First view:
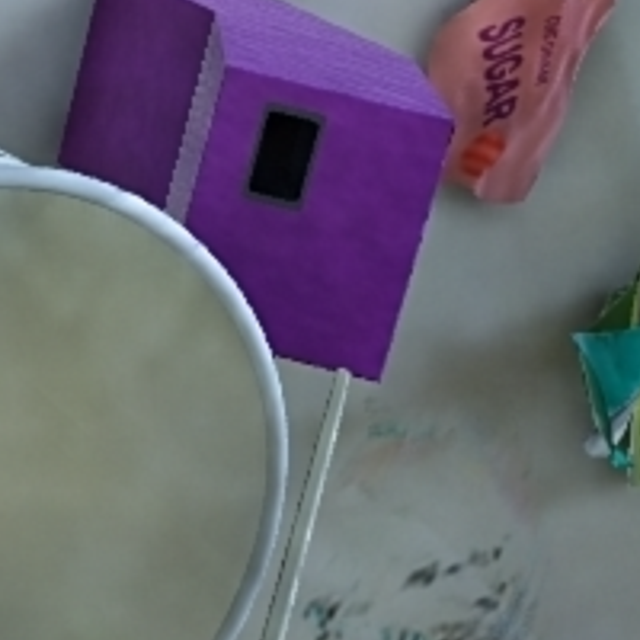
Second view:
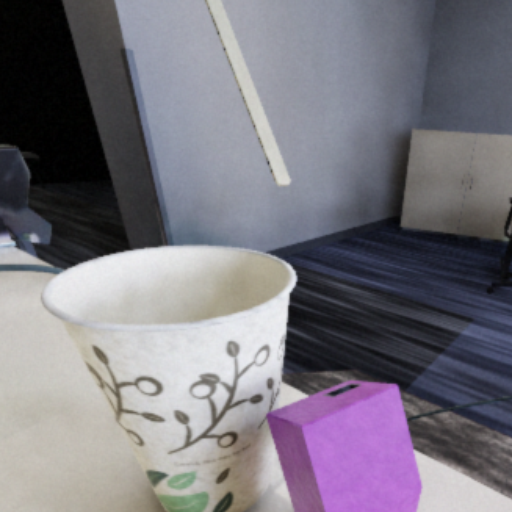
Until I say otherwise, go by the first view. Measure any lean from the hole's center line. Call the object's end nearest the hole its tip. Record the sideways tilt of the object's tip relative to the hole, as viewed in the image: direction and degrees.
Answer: Right, 10.4°
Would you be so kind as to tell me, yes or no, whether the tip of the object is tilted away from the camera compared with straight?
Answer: Yes
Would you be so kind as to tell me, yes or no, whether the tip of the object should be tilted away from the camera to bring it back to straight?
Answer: No
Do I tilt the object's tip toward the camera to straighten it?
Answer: Yes.
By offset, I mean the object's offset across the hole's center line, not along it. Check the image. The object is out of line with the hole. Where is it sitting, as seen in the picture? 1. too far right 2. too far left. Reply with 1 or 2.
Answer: 2
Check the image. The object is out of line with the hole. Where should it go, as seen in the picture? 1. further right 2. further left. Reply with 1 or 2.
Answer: 1
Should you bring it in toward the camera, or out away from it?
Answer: In toward the camera
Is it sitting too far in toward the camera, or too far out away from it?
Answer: Too far out away from it
